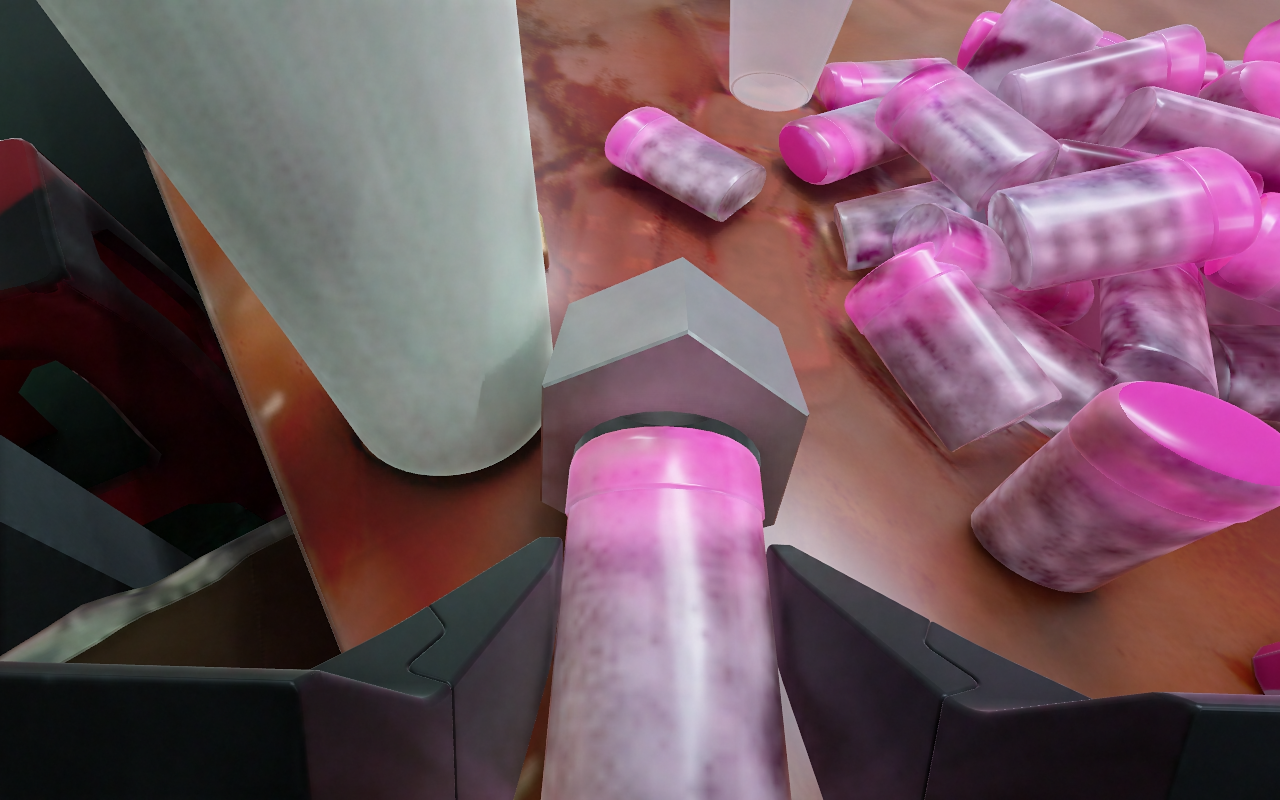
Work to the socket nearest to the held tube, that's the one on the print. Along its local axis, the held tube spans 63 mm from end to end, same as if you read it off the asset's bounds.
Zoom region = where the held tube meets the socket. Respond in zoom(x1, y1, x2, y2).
zoom(290, 110, 980, 800)
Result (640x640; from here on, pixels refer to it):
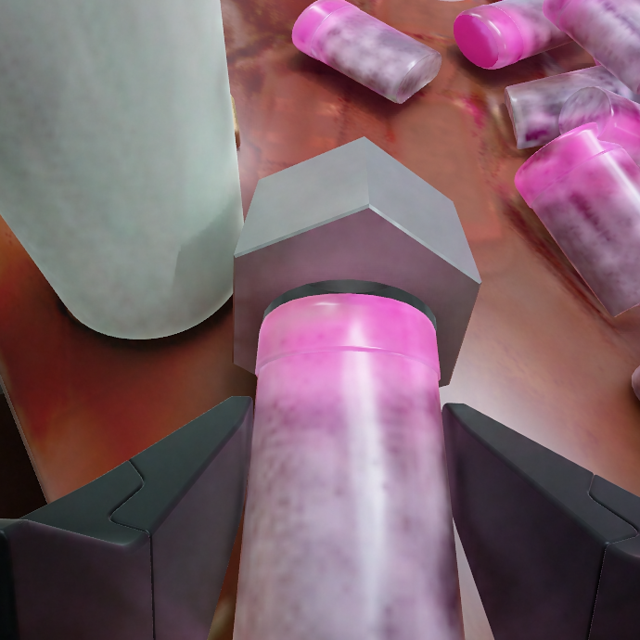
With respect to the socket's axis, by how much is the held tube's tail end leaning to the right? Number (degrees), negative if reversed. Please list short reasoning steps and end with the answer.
Leading end at [347, 314]
50 mm back along its center line: [348, 574]
If it were straight, that would be at [347, 531]
The difference has a component of 1.6 px to the right
At about 6.54 px/mm, that's 1.6 / 6.54 = 0.2 mm
Its tail end leans asin(0.2 / 50) = 0° that way
Answer: 0
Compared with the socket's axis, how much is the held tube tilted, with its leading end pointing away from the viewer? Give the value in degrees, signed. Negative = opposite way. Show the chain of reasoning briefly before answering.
If it were straight, the held tube would be seen about 38° from end-on
It's seen about 58° from end-on
Its tail end leans 58 - 38 = 20° away from the viewer, so its leading end points toward the viewer
Answer: -20
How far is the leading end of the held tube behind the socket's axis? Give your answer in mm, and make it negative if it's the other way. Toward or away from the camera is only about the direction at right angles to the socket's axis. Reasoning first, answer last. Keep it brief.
Leading end at [347, 314], socket at [349, 326]
Gap along the axis ≈ 4.9 mm
Pushed straight in, it lands at [347, 301]
Its miss has a component of 24.5 px toward the viewer
Scale that way ≈ 3.46 px/mm
Offset = 24.5 / 3.46 = 7.1 mm
Answer: -7.1
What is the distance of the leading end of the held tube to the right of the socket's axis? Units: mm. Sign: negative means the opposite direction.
-0.4
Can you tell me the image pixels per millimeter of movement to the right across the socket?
4.3
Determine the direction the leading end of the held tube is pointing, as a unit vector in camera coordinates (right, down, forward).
[0.02, -0.80, 0.59]
